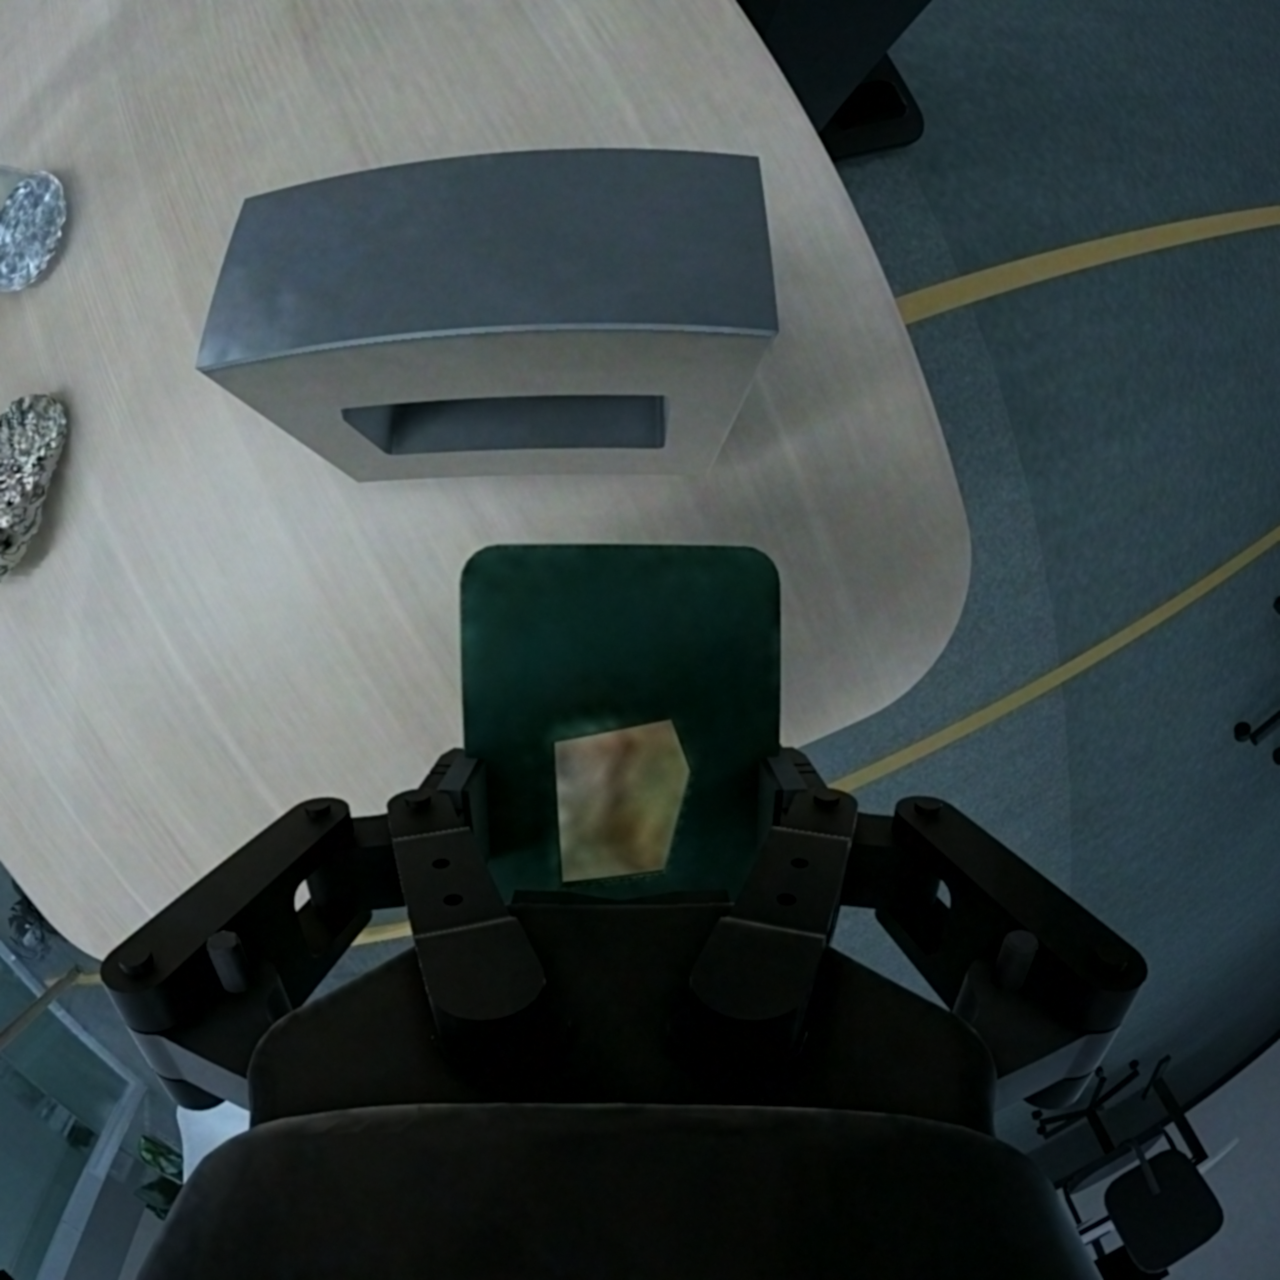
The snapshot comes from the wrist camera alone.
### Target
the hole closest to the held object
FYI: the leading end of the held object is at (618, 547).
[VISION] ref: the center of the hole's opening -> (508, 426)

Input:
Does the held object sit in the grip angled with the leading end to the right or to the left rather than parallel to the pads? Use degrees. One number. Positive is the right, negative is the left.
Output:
0
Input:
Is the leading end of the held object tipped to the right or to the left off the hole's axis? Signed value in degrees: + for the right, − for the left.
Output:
-1
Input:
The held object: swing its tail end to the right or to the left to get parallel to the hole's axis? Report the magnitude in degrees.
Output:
left, 1 deg
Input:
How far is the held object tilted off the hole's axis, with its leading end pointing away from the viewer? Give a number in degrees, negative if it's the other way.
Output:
-2
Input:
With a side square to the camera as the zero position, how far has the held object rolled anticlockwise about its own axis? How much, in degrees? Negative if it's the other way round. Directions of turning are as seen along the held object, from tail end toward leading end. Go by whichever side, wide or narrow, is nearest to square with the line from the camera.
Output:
1
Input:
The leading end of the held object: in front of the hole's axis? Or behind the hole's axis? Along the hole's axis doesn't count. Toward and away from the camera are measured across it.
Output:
behind
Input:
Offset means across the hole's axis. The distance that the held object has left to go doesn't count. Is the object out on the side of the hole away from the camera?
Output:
Yes
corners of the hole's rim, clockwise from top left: (332, 409), (675, 395), (663, 449), (384, 456)
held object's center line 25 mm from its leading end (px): (619, 654)
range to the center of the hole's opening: 15.3 cm
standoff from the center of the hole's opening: 29.2 mm
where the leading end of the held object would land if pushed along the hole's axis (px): (619, 430)
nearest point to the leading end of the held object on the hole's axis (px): (503, 545)
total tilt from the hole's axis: 2 deg
